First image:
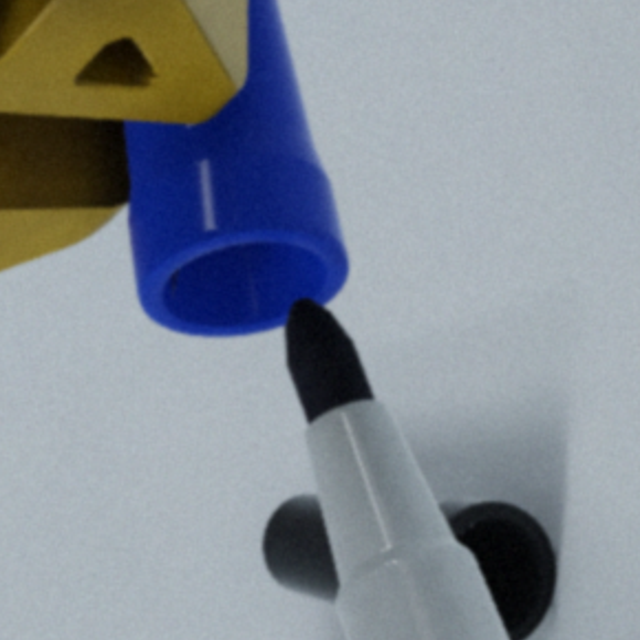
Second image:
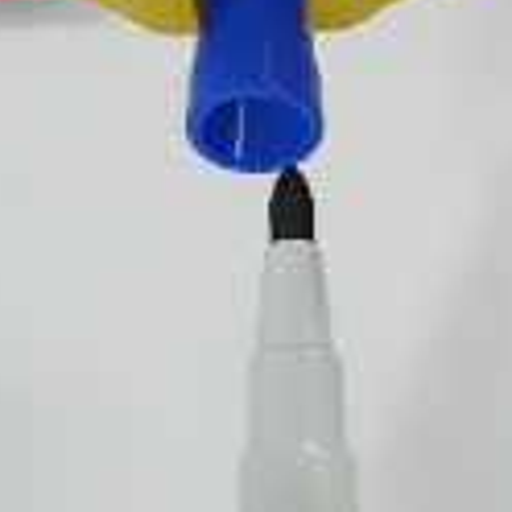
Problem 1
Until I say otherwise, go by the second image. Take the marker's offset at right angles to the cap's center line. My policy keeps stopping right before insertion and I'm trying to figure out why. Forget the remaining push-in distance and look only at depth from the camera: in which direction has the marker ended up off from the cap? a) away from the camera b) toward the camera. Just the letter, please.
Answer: a

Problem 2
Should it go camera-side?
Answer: Yes.

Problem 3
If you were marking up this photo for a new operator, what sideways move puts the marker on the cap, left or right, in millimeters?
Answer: Left, 3.5 mm

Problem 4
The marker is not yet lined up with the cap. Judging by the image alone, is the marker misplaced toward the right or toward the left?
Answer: Toward the right

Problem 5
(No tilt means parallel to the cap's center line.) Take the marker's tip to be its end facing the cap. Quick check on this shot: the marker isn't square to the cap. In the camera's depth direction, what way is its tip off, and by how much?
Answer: Toward the camera, 12°
